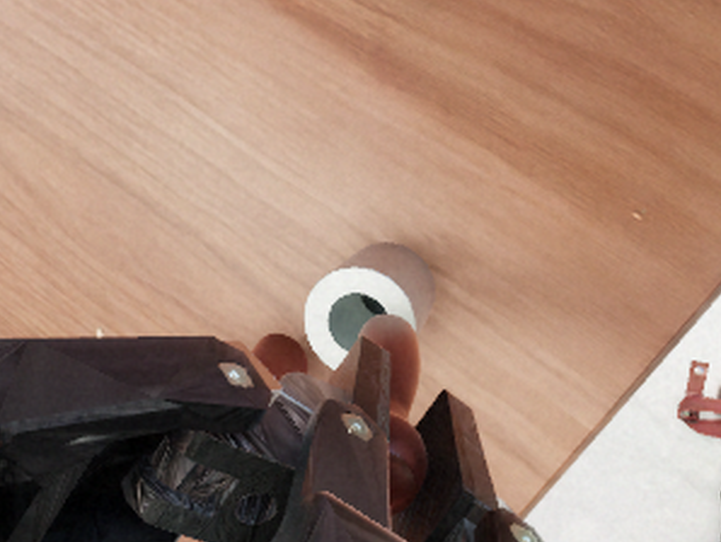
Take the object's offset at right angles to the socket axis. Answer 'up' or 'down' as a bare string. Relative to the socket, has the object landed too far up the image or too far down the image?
down

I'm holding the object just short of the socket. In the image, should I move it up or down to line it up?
up

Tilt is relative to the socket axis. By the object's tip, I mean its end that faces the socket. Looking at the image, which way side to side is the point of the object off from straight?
Left

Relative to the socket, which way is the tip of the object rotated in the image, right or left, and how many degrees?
Left, 11 degrees

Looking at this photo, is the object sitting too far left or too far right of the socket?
It's sitting too far right.
